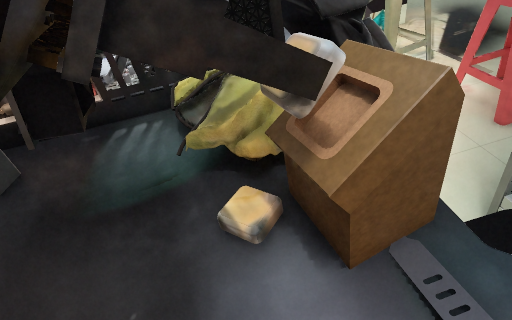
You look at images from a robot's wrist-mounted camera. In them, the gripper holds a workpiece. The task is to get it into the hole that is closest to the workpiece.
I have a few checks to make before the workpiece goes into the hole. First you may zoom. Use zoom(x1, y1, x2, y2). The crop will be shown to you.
zoom(220, 30, 410, 220)
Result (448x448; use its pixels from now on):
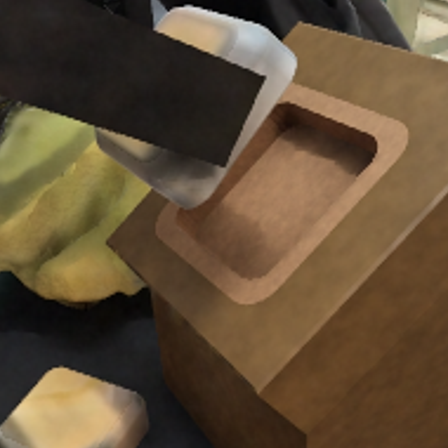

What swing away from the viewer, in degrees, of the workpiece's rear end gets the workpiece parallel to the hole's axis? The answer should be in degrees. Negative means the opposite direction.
1

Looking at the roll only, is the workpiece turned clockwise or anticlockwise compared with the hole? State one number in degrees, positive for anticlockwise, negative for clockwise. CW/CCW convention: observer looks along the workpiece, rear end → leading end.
0

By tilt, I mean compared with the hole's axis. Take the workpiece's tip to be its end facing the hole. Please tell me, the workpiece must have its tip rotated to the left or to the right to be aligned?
To the left.

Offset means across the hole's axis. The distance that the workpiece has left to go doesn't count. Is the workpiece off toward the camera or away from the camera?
away from the camera

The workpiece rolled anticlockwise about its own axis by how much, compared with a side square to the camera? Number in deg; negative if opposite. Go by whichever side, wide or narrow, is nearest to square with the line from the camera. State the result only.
6
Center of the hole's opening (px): (267, 185)
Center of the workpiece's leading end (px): (206, 118)
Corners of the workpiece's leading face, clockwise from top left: (214, 29), (310, 60), (197, 220), (123, 164)
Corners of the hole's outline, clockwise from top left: (277, 96), (389, 142), (254, 289), (167, 219)
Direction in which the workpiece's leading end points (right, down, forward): [0.75, 0.38, 0.55]
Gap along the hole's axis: 22 mm
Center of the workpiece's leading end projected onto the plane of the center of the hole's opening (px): (263, 182)
